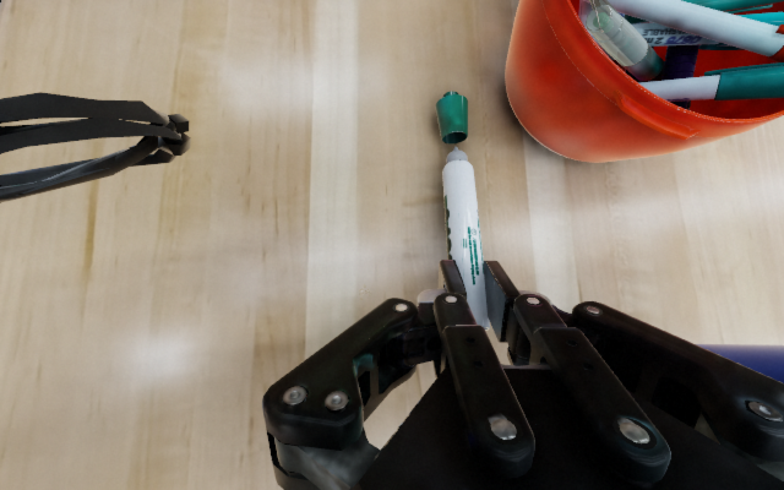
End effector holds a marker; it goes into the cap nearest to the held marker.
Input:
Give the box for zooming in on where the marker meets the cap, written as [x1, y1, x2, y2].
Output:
[390, 110, 520, 240]
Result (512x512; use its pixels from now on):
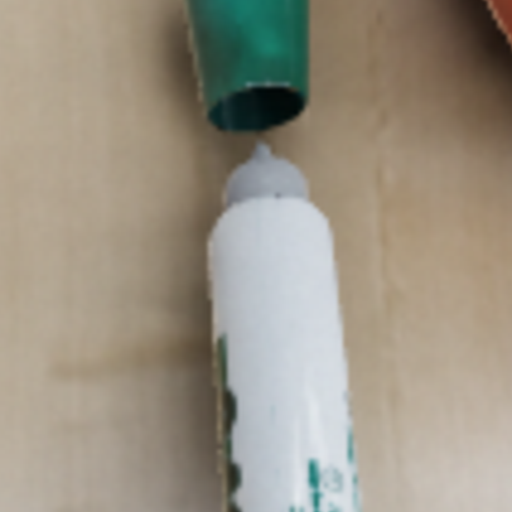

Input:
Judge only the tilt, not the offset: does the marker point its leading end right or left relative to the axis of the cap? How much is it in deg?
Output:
0°

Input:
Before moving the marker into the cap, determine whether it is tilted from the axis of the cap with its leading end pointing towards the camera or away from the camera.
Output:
away

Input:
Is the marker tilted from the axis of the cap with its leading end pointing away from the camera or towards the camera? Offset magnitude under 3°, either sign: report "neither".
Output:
away

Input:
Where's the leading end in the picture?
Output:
[261, 145]

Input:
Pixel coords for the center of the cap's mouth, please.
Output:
[256, 109]

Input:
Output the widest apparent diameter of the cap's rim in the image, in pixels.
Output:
96 px

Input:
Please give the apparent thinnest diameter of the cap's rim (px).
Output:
43 px

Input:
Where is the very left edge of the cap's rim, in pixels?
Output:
[209, 117]

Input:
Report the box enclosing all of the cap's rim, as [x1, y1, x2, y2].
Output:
[209, 86, 304, 131]

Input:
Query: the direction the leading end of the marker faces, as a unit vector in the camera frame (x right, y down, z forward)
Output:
[0.01, -0.92, 0.39]

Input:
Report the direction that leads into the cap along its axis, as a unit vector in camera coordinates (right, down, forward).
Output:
[-0.05, -0.98, 0.17]

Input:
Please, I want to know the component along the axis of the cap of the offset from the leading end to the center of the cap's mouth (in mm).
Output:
5 mm

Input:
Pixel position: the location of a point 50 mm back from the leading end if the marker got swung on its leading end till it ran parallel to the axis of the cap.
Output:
[291, 470]

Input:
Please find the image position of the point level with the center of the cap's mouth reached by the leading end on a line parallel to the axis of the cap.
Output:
[258, 117]
